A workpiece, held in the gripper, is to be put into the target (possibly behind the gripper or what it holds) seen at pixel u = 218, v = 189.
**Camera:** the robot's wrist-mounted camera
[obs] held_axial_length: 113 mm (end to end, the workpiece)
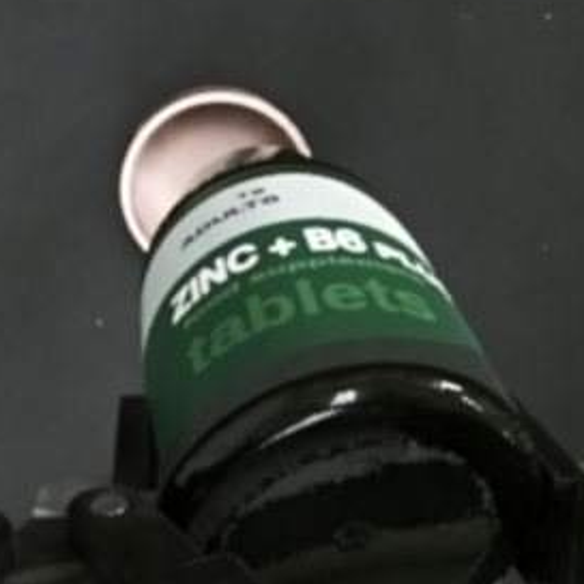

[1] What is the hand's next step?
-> Swing the workpiece's tail end 3° left and 9° up in the image, pivoting on its leading end. Shift the workpiece 10.3 mm left and 7.5 mm up in the image. Then guide it straight in.
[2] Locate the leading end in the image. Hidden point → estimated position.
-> (260, 231)
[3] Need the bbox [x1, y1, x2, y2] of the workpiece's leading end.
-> [169, 145, 350, 311]
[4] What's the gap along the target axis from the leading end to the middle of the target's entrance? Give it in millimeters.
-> Can't tell exactly from nearly end-on: about 10 to 36 mm. A look from the side would settle it.
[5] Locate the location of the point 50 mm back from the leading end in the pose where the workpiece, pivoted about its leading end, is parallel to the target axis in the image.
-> (283, 299)
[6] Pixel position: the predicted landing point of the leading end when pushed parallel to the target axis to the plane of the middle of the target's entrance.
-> (255, 216)
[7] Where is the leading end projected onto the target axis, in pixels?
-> (221, 203)
